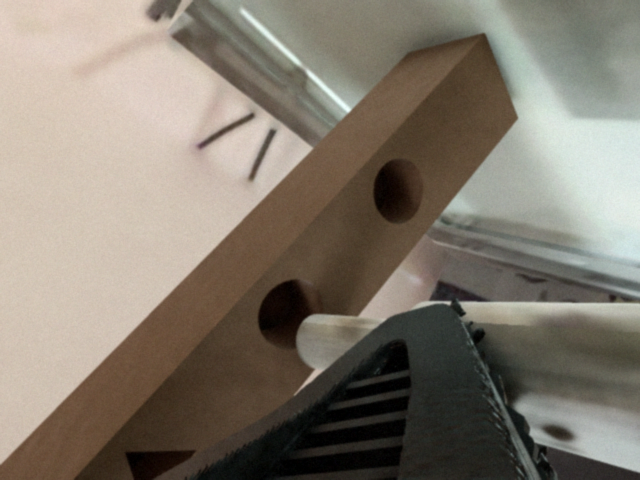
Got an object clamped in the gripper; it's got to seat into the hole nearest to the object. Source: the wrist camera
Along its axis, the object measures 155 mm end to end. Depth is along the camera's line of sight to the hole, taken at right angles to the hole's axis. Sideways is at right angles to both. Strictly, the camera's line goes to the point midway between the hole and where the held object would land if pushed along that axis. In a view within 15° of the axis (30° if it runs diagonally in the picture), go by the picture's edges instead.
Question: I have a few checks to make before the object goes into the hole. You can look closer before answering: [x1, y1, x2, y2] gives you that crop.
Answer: [200, 240, 400, 440]
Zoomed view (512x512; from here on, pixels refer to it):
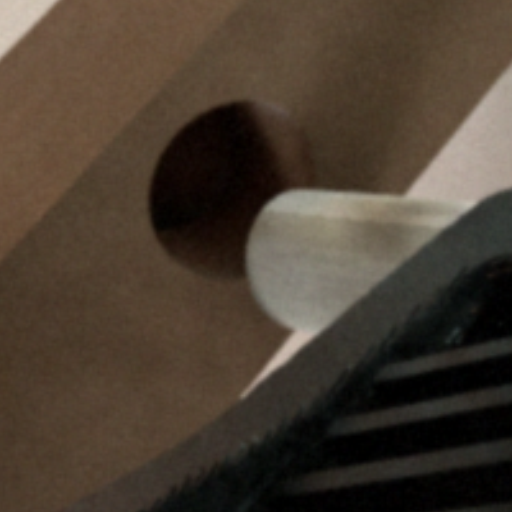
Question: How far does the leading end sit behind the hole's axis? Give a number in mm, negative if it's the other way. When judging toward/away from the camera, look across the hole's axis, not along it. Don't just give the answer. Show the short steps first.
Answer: Leading end at [301, 259], hole at [235, 192]
Gap along the axis ≈ 5.7 mm
Pushed straight in, it lands at [276, 243]
Its miss has a component of 61.1 px away from the viewer
Scale that way ≈ 6.64 px/mm
Offset = 61.1 / 6.64 = 9.2 mm
=> 9.2
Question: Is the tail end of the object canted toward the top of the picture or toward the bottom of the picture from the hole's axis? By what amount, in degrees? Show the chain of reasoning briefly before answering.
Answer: Leading end at [301, 259]
10 mm back along its center line: [354, 266]
If it were straight, that would be at [350, 290]
The difference has a component of 22.0 px toward the top of the picture
At about 9.13 px/mm, that's 22.0 / 9.13 = 2.4 mm
Its tail end leans asin(2.4 / 10) = 14° that way, so its leading end points toward the bottom of the picture
=> Up, 14 degrees
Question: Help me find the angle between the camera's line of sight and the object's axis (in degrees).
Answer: 36 degrees
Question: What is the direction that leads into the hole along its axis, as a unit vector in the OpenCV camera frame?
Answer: [-0.55, -0.16, 0.82]
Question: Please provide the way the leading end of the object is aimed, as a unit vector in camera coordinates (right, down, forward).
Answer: [-0.59, 0.10, 0.80]
